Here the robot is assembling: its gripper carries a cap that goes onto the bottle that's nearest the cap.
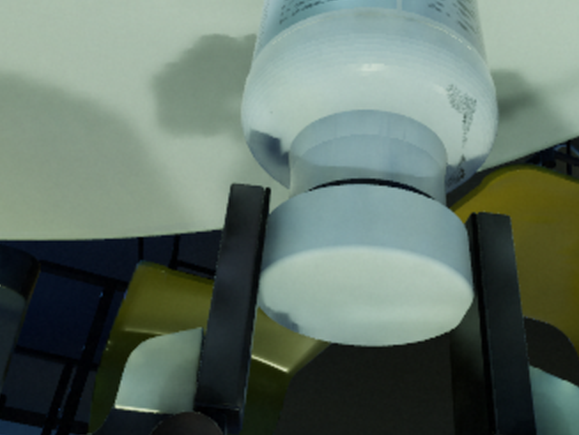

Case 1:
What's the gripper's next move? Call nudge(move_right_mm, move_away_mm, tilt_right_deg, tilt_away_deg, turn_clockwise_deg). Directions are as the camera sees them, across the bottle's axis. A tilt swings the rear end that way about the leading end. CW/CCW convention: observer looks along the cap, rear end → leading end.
nudge(0.5, -2.1, 0, 0, 0)

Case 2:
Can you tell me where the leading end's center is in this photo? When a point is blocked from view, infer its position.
(363, 242)

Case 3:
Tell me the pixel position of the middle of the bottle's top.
(366, 224)

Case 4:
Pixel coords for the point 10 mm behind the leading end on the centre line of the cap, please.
(363, 292)

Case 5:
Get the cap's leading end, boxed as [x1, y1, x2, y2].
[262, 184, 468, 288]

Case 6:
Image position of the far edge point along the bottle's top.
(365, 263)

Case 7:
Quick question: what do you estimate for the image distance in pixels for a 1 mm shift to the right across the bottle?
5.2

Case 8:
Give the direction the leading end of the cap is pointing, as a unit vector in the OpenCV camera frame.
[0.06, -0.71, 0.70]

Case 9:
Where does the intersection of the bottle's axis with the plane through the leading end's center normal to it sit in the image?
(366, 237)

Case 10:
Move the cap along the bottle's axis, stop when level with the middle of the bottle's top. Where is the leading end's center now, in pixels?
(364, 230)

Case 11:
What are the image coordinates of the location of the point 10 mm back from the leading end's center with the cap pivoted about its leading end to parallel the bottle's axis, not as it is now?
(363, 292)

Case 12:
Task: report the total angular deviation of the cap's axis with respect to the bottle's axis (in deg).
0.1°
